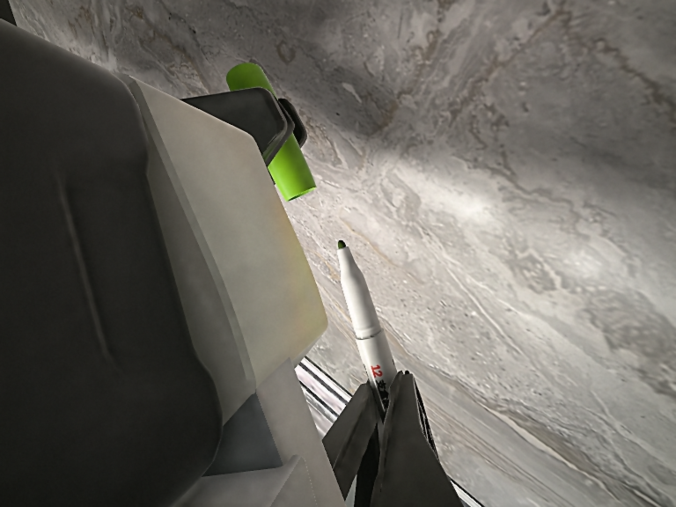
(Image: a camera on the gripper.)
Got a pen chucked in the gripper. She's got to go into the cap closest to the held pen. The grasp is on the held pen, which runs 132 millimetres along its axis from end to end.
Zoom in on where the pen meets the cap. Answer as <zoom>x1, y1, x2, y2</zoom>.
<zoom>210, 130, 430, 350</zoom>
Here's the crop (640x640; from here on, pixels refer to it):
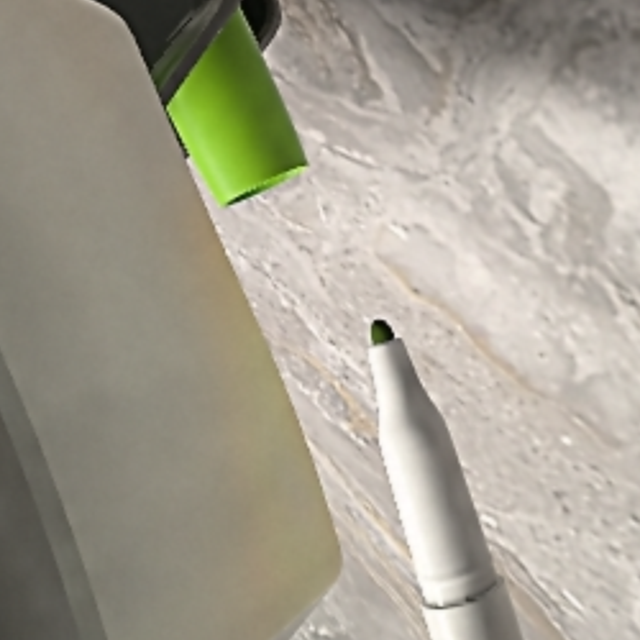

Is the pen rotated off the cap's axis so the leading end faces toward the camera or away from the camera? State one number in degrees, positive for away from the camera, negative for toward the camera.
+1

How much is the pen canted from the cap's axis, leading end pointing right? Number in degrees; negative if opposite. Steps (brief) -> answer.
Leading end at (377, 318)
30 mm back along its center line: (456, 570)
If it were straight, that would be at (490, 556)
The difference has a component of 37.1 px left
At about 8.79 px/mm, that's 37.1 / 8.79 = 4.2 mm
Its rear end leans asin(4.2 / 30) = 8° that way, so its leading end points right
Final answer: +8

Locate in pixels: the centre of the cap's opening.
(265, 186)

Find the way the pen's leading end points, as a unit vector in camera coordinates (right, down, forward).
[-0.30, -0.95, -0.08]

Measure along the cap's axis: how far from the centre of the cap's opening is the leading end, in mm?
18.5 mm

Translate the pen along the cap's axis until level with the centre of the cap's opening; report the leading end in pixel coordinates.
(304, 167)
